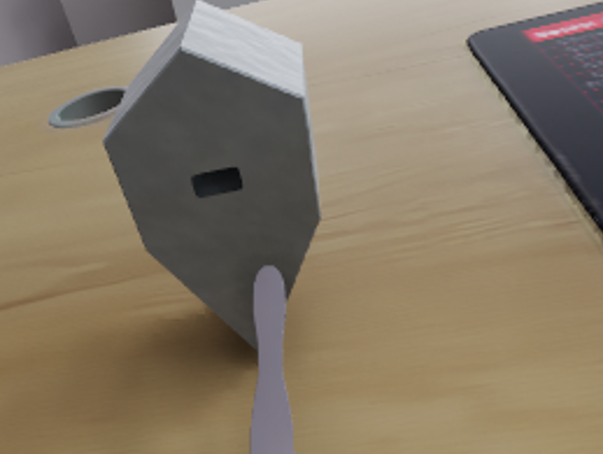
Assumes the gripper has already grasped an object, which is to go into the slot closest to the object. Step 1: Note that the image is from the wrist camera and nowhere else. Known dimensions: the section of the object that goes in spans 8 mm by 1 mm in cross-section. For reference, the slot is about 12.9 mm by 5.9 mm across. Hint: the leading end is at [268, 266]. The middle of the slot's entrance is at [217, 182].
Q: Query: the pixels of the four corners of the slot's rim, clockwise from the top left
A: [189, 175], [238, 165], [244, 189], [196, 198]

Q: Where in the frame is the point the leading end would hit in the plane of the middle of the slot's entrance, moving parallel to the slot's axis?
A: [269, 228]

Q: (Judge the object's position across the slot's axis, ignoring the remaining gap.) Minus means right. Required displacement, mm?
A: 15.0 mm

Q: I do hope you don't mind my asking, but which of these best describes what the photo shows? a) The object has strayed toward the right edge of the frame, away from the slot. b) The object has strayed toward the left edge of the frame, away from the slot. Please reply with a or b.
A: a

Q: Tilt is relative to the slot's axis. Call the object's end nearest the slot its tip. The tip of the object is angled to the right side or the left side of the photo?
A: It is angled to the left side.

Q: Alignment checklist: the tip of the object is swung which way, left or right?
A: left

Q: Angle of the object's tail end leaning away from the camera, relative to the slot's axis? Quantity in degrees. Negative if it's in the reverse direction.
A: 11

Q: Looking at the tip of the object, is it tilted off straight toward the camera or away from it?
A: Toward

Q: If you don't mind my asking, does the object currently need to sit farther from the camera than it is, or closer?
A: closer

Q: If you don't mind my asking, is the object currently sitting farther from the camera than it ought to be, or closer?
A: farther

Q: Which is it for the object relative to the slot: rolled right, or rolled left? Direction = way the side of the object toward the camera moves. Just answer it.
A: Right
